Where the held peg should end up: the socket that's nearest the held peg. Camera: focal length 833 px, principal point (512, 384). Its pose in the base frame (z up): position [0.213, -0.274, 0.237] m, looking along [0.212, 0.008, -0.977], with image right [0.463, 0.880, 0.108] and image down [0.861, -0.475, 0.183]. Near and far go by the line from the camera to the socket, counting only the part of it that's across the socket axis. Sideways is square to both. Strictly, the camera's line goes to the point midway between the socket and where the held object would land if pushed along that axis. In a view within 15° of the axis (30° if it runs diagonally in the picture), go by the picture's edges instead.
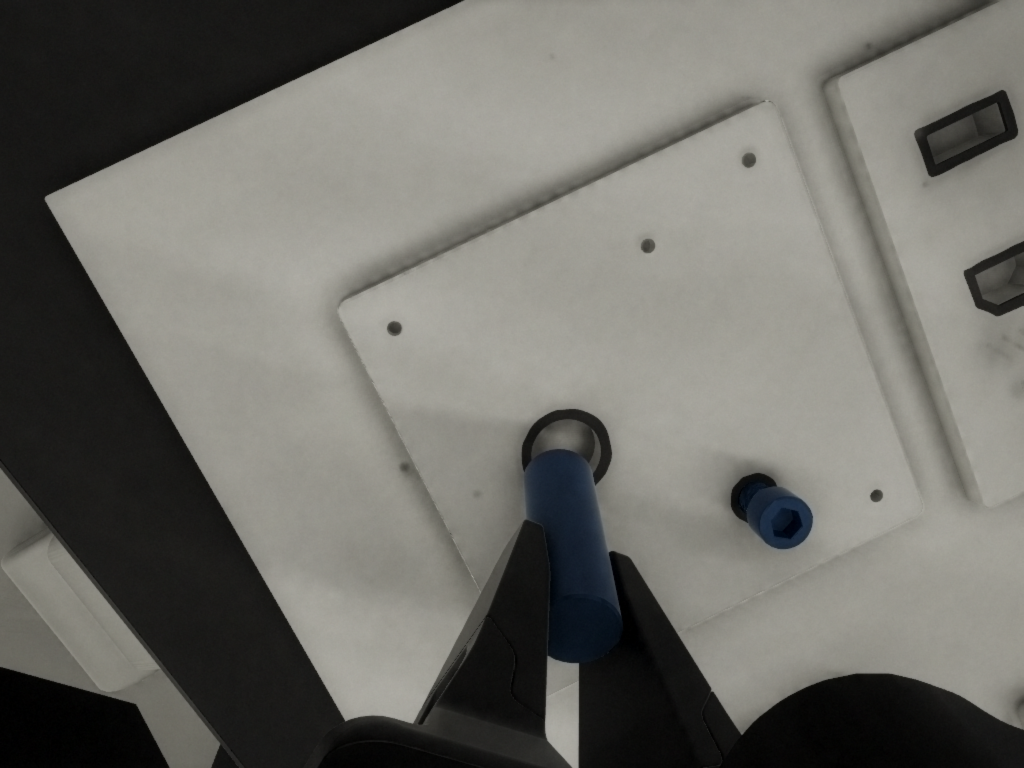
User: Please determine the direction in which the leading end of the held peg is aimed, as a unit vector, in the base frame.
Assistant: [-0.20, 0.19, -0.96]
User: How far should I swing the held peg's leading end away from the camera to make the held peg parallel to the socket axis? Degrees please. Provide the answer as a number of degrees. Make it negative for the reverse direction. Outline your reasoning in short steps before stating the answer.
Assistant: Leading end at (557, 478)
30 mm back along its center line: (569, 559)
If it were straight, that would be at (582, 523)
The difference has a component of 26.7 px away from the camera
At about 4.76 px/mm, that's 26.7 / 4.76 = 5.6 mm
Its rear end leans asin(5.6 / 30) = 11° that way, so its leading end points toward the camera
Answer: +11
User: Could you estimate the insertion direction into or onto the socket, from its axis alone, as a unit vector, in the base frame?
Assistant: [0.00, 0.00, -1.00]
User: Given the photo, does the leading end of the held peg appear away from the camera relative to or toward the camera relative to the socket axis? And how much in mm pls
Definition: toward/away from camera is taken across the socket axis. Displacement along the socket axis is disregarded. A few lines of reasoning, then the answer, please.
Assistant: Leading end at (557, 478), socket at (566, 454)
Gap along the axis ≈ 8.5 mm
Pushed straight in, it lands at (552, 467)
Its miss has a component of 4.2 px away from the camera
Scale that way ≈ 3.98 px/mm
Offset = 4.2 / 3.98 = 1.1 mm
Answer: 1.1 mm away
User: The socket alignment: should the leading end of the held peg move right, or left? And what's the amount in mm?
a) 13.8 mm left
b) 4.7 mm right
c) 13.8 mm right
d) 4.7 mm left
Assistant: b
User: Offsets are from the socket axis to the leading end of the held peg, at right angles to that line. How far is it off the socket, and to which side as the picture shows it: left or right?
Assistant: 4.7 mm to the left
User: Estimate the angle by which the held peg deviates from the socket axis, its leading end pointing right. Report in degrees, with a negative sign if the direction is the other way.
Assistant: +12
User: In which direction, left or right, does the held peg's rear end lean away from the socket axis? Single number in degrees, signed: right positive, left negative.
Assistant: -12
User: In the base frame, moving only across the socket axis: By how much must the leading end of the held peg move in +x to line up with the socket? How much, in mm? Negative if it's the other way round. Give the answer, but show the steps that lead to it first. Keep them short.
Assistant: Move right ≈ 4.7 mm, along [-0.05, 1.00, 0.00]
Move away from the camera ≈ -1.0 mm, along [1.00, 0.05, 0.00]
x: 4.7 × -0.05 + -1.0 × 1.0 = -1.2 mm
Answer: -1.2
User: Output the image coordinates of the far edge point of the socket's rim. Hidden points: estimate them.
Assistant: (584, 483)
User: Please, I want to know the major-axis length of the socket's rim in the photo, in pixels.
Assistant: 71
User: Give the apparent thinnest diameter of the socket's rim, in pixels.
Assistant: 68
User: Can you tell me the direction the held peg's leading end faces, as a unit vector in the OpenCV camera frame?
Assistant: [-0.02, -0.44, 0.90]
